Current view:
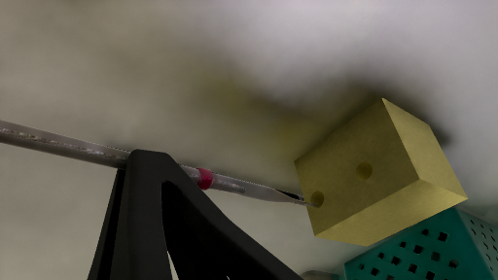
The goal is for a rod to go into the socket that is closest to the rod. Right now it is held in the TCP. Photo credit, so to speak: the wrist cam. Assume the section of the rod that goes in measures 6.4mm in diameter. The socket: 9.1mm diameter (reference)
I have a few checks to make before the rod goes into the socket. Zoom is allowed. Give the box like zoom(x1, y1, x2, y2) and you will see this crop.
zoom(260, 160, 360, 260)
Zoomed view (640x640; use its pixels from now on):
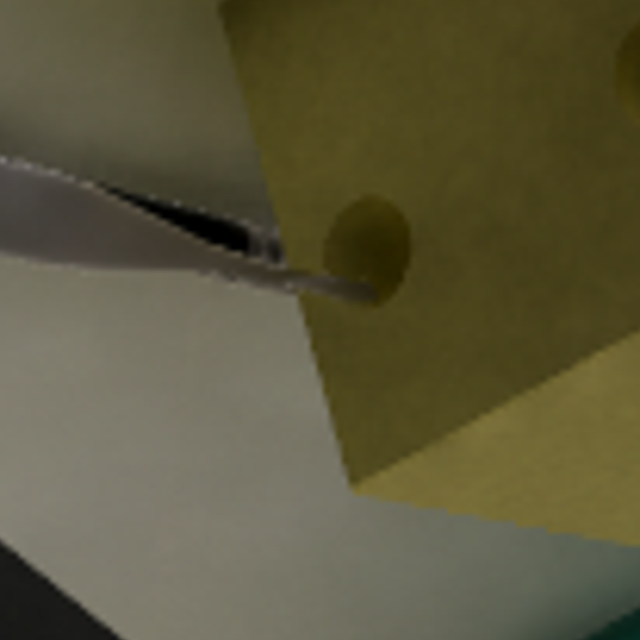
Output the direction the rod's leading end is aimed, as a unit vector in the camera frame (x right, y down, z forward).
[0.74, 0.25, 0.62]
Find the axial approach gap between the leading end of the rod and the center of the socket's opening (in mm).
3.7 mm
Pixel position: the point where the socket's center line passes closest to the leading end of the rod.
[336, 244]
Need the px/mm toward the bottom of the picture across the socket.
12.7
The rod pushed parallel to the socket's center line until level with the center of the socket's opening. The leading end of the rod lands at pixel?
[405, 305]
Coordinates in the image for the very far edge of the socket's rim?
[325, 242]
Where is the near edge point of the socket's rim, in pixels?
[409, 263]
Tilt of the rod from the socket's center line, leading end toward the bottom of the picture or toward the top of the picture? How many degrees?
up, 1°
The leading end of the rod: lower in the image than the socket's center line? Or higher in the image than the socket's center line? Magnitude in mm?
lower, 3.2 mm
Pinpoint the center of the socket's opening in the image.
[366, 252]
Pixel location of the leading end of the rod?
[374, 297]
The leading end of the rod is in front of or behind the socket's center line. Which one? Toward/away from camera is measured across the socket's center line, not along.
in front
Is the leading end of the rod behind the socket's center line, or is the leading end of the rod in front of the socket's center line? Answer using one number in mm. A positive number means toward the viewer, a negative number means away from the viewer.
5.1
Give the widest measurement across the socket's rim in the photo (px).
115 px
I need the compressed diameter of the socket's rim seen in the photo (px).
87 px
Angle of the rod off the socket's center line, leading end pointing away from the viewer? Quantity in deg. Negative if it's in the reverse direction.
1
